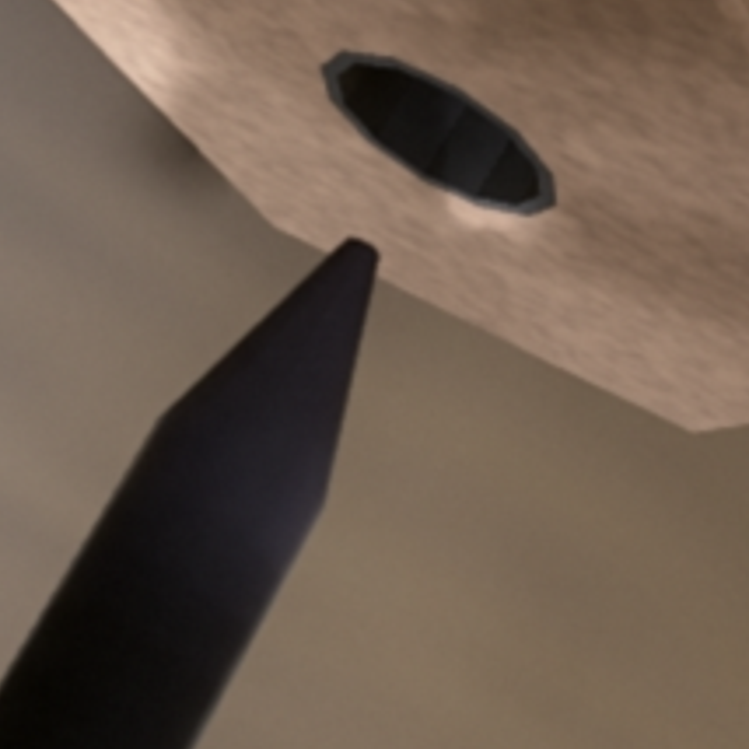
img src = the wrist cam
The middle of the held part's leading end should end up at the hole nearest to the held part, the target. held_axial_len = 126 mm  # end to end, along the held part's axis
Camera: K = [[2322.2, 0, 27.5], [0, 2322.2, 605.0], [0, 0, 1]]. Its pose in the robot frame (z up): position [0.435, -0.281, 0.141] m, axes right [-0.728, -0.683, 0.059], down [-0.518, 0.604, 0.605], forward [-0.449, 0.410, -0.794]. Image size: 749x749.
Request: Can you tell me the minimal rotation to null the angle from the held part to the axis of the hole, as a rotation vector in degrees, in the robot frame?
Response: [-8, -1, 1]

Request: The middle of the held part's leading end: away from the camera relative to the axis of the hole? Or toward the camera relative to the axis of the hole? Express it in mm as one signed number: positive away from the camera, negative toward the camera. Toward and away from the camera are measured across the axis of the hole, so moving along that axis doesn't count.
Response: 2.5

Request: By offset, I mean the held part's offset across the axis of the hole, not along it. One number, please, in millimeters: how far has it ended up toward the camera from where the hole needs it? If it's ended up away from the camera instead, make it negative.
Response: -2.5 mm

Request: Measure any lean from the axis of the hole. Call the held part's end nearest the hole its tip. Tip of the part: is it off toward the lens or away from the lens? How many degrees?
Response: Away from the lens, 8°

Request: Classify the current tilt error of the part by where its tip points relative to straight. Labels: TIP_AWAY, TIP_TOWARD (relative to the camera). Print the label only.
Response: TIP_AWAY

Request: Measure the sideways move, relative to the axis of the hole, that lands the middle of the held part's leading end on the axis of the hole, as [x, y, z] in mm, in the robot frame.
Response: [1.1, -1.3, 1.9]

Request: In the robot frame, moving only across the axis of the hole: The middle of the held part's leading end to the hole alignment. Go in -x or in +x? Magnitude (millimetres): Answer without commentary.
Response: 1.1 mm +x

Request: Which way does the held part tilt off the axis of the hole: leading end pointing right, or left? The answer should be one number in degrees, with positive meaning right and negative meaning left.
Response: -3

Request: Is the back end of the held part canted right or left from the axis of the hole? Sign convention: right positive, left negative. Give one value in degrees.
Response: 3

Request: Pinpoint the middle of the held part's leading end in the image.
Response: (362, 248)

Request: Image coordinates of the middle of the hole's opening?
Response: (437, 135)

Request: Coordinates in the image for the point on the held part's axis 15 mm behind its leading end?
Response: (217, 504)

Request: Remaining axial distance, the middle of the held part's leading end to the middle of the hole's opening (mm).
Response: 5.8 mm

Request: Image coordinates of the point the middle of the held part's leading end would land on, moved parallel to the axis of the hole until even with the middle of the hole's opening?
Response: (424, 149)
